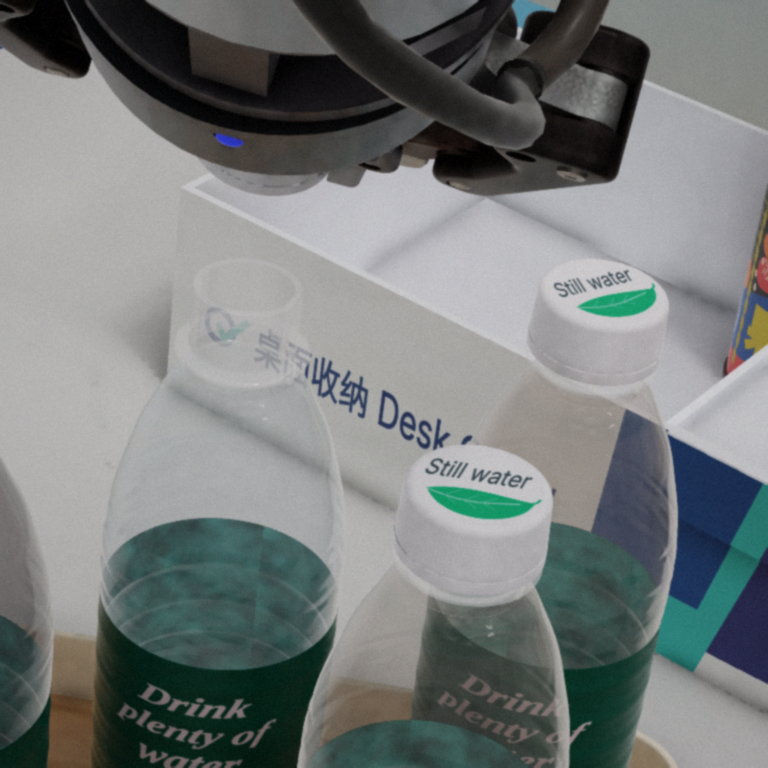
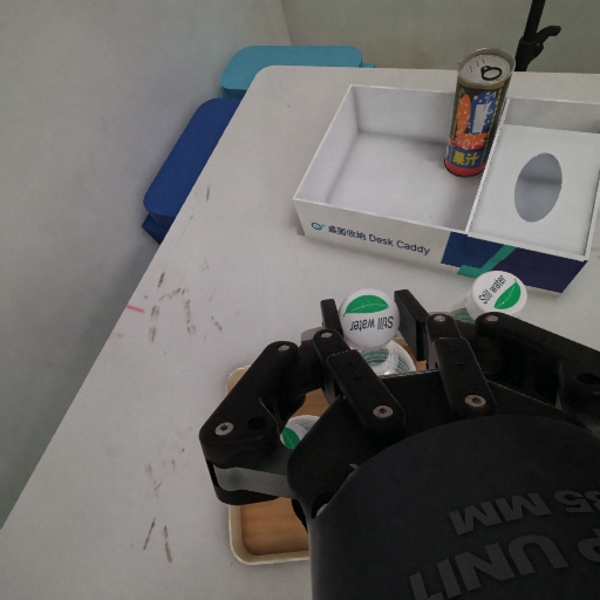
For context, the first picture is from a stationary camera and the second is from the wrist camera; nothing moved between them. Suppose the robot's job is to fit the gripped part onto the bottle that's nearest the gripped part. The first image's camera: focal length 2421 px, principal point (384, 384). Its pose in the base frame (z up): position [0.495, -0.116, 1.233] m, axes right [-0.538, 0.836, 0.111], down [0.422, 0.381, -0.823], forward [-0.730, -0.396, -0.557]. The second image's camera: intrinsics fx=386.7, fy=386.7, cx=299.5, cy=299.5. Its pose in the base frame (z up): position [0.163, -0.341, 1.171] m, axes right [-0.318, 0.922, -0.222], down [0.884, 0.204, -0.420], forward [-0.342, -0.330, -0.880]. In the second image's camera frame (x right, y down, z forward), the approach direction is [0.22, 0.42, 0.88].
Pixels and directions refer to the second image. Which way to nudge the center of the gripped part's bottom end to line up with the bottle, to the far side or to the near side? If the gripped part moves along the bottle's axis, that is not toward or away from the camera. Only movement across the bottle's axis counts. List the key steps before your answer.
The second image: leading end at (365, 321), bottle at (371, 349)
The first image: leading end at (262, 144), bottle at (248, 286)
Let g be the gap along the axis, d the offset away from the second image's camera, and s the offset to the right in the second image
s ≈ -0.3 mm
In the second image it looks 15.0 mm out along the axis: 0.31 g + 0.95 d = 15.0
In the first image it looks 32.0 mm out along the axis: 0.85 g + 0.52 d - 0.07 s = 32.0
Solving: g = 34.9 mm, d = 4.4 mm
Final answer: Near side
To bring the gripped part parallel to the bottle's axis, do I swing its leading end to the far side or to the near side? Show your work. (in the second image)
Leading end at (365, 321)
10 mm back along its center line: (368, 318)
If it were straight, that would be at (364, 314)
The difference has a component of 4.3 px to the near side
At about 1.77 px/mm, that's 4.3 / 1.77 = 2.4 mm
Its top leans asin(2.4 / 10) = 14° that way, so its leading end points to the far side
Final answer: Near side
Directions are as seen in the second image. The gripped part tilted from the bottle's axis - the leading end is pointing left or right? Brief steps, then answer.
Leading end at (365, 321)
10 mm back along its center line: (368, 318)
If it were straight, that would be at (364, 314)
The difference has a component of 2.6 px right
At about 1.94 px/mm, that's 2.6 / 1.94 = 1.3 mm
Its top leans asin(1.3 / 10) = 7° that way, so its leading end points left
Final answer: Left
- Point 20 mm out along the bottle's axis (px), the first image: (255, 211)
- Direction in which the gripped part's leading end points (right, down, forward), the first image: [-0.21, 0.63, 0.75]
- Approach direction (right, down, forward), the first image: [-0.11, 0.82, 0.56]
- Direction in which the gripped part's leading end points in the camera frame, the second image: [0.06, 0.21, 0.98]
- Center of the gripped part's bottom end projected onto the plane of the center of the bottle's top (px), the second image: (370, 342)
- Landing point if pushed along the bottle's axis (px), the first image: (250, 276)
